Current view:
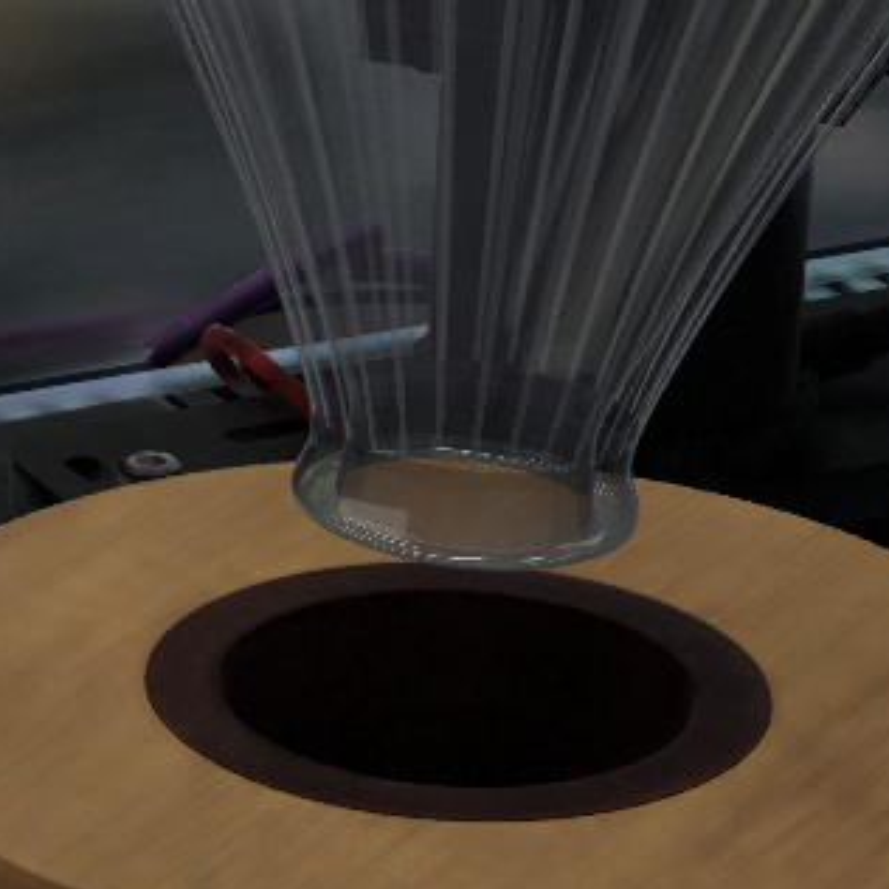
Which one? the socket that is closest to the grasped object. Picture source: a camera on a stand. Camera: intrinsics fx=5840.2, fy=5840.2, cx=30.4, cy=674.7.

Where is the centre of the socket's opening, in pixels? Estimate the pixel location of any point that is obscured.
x=457, y=684

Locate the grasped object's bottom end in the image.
x=463, y=509

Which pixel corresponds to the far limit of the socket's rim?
x=462, y=590

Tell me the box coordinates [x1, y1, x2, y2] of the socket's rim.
[221, 590, 694, 785]

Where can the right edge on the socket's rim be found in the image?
x=696, y=696

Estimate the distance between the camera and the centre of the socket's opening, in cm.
57.7 cm

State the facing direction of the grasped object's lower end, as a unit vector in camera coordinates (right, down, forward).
[-0.08, 0.92, 0.38]

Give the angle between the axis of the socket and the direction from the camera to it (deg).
66°

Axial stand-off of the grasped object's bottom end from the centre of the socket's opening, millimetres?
21 mm

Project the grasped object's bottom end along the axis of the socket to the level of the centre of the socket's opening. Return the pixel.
x=453, y=705

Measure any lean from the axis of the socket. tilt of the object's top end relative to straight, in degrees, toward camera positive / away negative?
-2°

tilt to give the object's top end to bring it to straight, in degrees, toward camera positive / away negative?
+2°

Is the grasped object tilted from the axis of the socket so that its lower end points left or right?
Left

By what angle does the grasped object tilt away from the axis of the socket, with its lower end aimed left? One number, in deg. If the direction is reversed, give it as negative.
3

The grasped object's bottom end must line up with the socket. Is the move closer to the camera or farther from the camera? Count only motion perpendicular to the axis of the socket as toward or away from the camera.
Farther

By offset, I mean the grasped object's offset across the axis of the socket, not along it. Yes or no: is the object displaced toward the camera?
Yes
